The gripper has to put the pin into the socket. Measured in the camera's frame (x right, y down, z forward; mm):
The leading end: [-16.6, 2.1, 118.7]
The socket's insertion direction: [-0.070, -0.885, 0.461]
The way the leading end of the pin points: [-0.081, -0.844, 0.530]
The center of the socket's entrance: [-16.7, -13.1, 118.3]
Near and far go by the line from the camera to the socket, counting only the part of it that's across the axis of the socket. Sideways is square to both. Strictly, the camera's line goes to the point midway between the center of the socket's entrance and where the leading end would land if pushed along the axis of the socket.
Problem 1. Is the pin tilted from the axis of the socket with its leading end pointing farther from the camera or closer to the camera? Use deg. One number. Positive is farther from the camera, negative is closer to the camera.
5
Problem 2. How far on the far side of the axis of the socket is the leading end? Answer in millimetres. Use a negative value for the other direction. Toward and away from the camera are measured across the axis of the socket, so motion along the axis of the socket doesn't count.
7
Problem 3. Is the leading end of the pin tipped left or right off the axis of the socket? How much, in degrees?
0 degrees
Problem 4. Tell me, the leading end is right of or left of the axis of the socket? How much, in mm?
0 mm
